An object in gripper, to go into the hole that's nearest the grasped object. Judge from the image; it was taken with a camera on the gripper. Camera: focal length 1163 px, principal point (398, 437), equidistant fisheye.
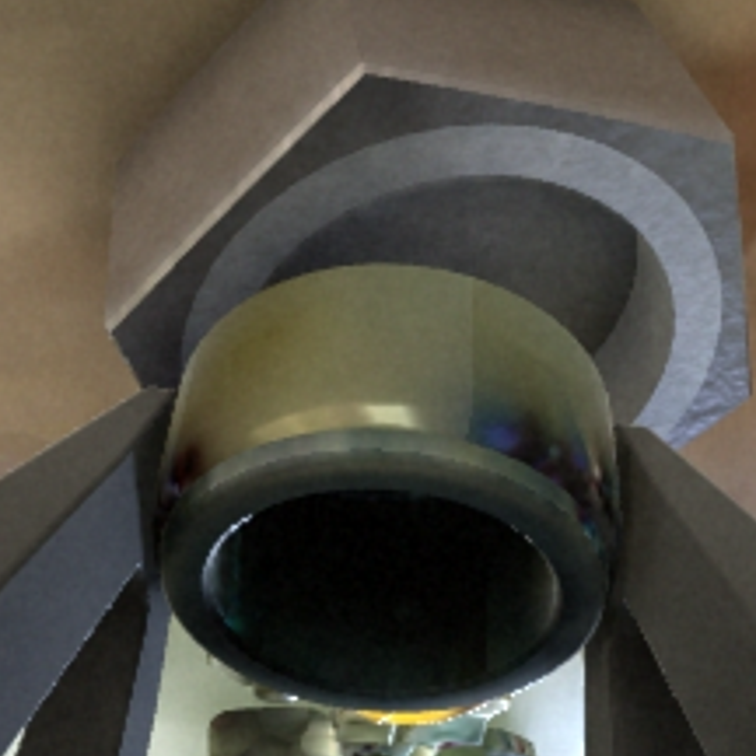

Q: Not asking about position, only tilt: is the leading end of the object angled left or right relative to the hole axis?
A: right
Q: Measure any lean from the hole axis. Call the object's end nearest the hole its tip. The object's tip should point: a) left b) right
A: a
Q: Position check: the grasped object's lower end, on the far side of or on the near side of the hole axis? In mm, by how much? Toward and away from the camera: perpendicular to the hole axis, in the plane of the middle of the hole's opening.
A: far side, 1 mm
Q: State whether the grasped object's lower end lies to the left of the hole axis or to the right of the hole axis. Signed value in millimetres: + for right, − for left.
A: -6
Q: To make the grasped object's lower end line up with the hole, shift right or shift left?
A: right
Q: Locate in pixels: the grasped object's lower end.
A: (394, 426)
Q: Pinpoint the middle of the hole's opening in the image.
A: (459, 366)
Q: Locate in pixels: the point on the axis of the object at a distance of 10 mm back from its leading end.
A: (387, 521)
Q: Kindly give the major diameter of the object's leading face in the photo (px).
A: 429 px
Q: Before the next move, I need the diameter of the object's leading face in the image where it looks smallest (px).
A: 301 px
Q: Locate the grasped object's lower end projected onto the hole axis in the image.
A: (469, 401)
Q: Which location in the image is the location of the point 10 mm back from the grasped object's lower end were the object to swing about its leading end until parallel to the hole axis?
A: (413, 518)
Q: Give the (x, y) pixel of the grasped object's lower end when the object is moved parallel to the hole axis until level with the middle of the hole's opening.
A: (386, 391)
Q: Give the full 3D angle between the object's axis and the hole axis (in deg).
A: 11 degrees
